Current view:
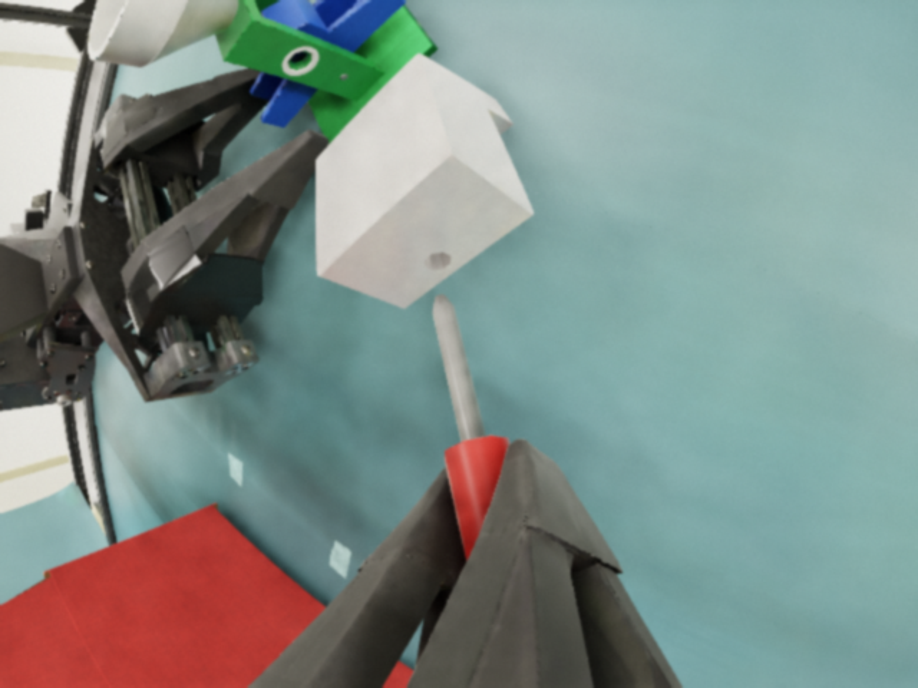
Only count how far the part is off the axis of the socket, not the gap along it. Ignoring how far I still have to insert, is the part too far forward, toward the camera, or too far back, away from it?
It's too far back.

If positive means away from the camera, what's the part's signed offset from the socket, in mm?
+4.4 mm

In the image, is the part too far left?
Yes

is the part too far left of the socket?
yes

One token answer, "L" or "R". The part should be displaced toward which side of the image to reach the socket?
R
